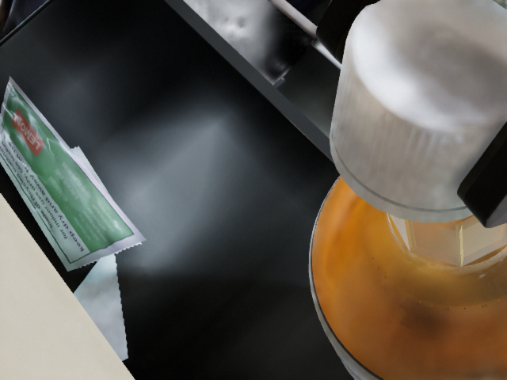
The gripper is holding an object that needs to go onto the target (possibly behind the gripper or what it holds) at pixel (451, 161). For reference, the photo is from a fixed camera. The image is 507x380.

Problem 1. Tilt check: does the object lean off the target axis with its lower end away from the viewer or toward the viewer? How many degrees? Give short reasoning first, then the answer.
Lower end at (420, 147)
20 mm back along its center line: (443, 71)
If it were straight, that would be at (415, 99)
The difference has a component of 27.9 px away from the viewer
At about 5.92 px/mm, that's 27.9 / 5.92 = 4.7 mm
Its back end leans asin(4.7 / 20) = 14° that way, so its lower end points toward the viewer
=> 14° toward
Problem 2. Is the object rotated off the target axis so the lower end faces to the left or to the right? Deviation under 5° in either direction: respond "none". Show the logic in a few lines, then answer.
Lower end at (420, 147)
20 mm back along its center line: (443, 71)
If it were straight, that would be at (415, 99)
The difference has a component of 29.5 px to the right
At about 6.58 px/mm, that's 29.5 / 6.58 = 4.5 mm
Its back end leans asin(4.5 / 20) = 13° that way, so its lower end points to the left
=> Left
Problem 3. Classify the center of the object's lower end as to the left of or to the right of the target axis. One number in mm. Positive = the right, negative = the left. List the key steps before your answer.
Lower end at (420, 147), target at (451, 161)
Gap along the axis ≈ 7.4 mm
Pushed straight on, it lands at (421, 163)
Its miss has a component of 30.0 px to the left
Scale that way ≈ 5.83 px/mm
Offset = 30.0 / 5.83 = 5.1 mm
=> -5.1
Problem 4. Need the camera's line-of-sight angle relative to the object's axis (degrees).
38
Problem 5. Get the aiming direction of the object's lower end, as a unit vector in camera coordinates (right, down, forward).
[-0.06, 0.56, 0.83]
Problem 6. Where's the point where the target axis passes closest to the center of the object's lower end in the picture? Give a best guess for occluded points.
(451, 145)
